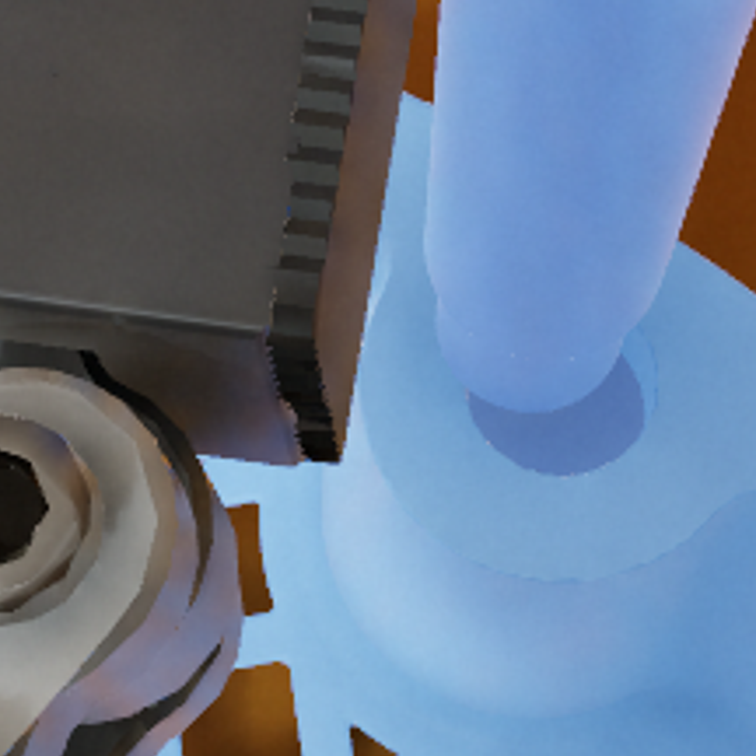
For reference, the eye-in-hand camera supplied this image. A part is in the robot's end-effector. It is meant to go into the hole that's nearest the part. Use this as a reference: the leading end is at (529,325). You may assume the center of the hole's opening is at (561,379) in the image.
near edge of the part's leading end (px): (511,414)
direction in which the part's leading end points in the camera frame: [-0.08, 0.43, 0.90]
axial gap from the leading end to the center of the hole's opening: 0.0036 m
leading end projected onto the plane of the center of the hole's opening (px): (527,336)
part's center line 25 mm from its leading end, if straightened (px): (542,239)

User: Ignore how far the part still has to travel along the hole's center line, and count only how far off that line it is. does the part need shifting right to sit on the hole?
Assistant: yes

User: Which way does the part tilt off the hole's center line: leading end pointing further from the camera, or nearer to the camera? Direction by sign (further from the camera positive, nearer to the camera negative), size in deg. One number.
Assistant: -3.4

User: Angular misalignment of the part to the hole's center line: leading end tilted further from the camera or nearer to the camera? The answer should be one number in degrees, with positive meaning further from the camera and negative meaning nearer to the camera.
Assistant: -3.4

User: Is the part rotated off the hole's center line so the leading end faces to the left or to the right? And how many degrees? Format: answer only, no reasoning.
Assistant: 0.8° left

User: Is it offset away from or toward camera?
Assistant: Away

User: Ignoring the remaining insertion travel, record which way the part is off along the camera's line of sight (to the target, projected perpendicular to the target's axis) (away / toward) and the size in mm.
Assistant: Away, 3.6 mm
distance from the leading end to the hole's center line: 0.0054 m
